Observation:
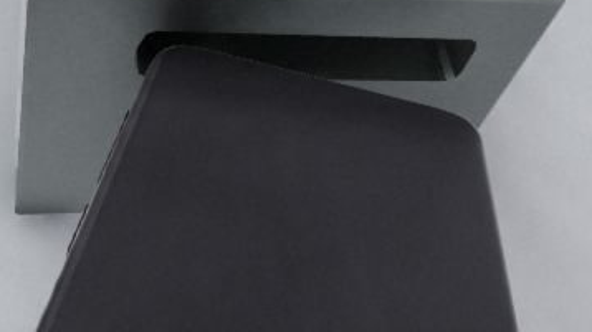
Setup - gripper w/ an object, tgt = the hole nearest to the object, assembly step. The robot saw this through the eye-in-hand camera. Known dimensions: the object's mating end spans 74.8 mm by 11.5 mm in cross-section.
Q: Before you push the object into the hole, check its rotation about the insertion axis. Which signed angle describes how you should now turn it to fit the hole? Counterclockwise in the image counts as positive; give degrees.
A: +2°

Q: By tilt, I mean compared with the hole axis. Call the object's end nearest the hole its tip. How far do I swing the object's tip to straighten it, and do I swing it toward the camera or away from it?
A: 29°, toward the camera

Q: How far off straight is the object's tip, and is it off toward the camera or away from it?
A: 29°, away from the camera

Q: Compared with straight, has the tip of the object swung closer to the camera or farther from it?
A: farther

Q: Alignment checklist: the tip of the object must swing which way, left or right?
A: left

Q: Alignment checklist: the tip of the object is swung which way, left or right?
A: right

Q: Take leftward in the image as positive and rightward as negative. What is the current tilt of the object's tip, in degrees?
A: -8°
